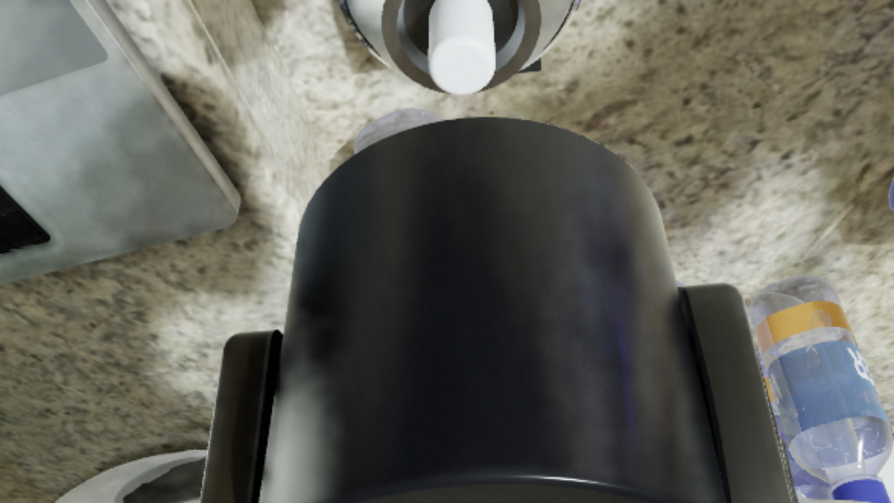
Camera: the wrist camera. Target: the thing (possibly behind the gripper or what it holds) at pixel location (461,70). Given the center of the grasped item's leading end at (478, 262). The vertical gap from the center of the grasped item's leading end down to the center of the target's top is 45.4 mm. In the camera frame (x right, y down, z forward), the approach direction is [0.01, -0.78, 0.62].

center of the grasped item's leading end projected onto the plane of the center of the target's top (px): (472, 75)
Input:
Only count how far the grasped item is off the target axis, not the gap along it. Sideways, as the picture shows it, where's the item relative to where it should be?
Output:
Too far right
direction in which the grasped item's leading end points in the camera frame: [0.01, -0.80, 0.60]
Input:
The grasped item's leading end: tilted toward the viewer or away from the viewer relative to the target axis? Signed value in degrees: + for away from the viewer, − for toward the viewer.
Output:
-1
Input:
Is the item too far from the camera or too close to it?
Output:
Too far from the camera, by 1.3 mm.
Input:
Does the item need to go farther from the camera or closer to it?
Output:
Closer to the camera, by 1.3 mm.
